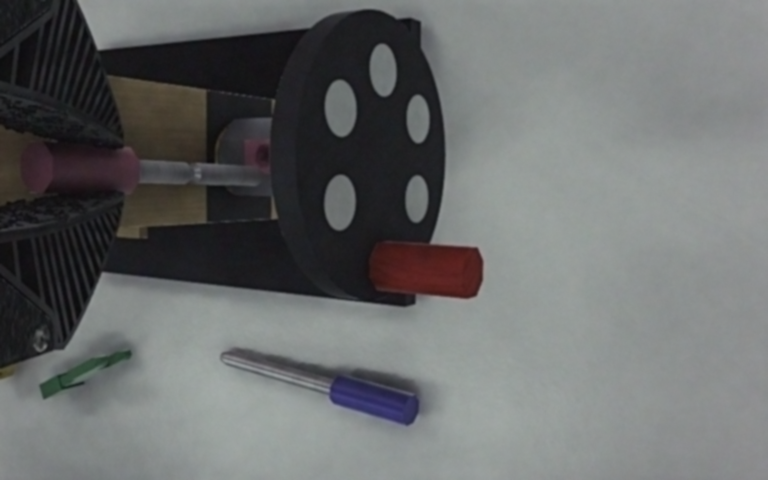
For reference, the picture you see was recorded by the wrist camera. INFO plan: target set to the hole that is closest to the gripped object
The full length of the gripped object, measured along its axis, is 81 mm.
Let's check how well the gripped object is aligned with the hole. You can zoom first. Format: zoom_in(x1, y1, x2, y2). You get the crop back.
zoom_in(190, 130, 300, 240)
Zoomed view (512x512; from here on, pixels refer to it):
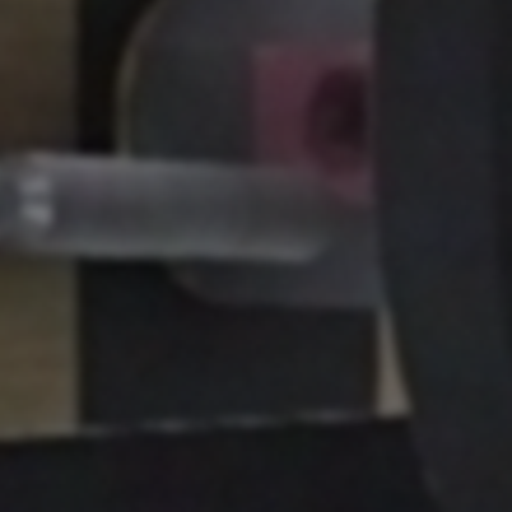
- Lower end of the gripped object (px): [335, 216]
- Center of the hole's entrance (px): [343, 123]
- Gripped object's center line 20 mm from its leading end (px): [133, 207]
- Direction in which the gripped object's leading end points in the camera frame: [0.51, -0.04, 0.86]
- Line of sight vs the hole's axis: 40°
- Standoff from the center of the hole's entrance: 3.0 mm
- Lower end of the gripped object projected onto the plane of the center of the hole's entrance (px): [363, 216]
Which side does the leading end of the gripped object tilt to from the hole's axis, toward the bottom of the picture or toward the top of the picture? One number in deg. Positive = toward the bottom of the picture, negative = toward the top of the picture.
1
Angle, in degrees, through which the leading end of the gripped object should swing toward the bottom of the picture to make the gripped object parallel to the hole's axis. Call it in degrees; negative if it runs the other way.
-1
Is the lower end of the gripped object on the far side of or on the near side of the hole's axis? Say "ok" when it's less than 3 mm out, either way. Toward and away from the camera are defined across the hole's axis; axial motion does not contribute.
ok
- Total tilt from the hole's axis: 1°
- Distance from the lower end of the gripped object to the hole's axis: 6.6 mm
